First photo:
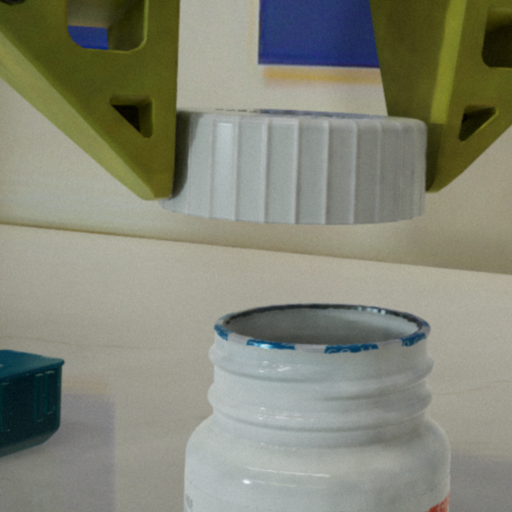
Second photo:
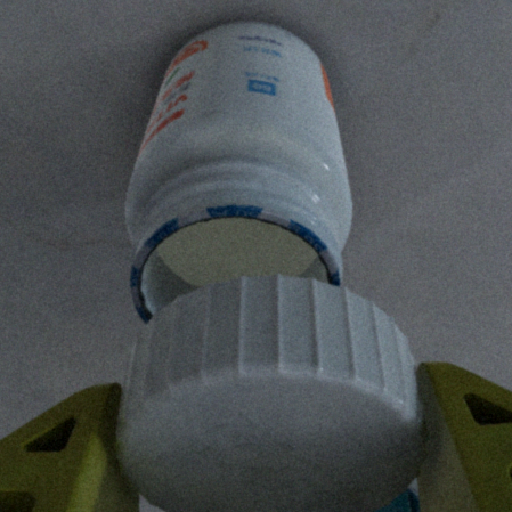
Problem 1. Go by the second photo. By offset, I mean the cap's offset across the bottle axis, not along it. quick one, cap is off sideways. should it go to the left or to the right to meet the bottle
to the left
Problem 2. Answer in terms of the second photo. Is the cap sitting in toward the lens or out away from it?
in
